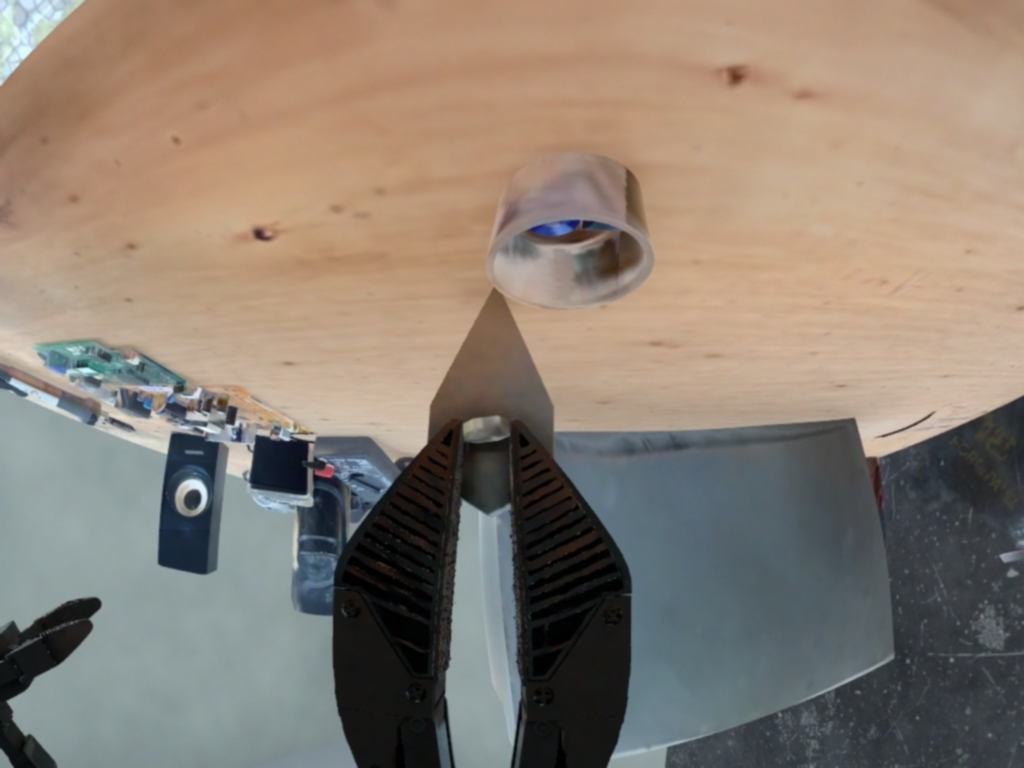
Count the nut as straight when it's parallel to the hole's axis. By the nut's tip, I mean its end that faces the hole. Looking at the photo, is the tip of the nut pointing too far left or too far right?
It's pointing too far left.
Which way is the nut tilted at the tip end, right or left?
Left
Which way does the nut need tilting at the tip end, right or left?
Right
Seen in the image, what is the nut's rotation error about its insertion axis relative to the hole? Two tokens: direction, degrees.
anticlockwise 9
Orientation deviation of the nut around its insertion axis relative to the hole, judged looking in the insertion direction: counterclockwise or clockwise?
counterclockwise
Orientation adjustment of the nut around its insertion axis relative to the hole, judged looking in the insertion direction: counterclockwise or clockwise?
clockwise
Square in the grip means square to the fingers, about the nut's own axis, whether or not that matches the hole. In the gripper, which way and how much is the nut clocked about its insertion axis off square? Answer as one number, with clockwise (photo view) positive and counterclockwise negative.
-9°
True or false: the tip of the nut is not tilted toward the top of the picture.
False
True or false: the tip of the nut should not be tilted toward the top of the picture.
True
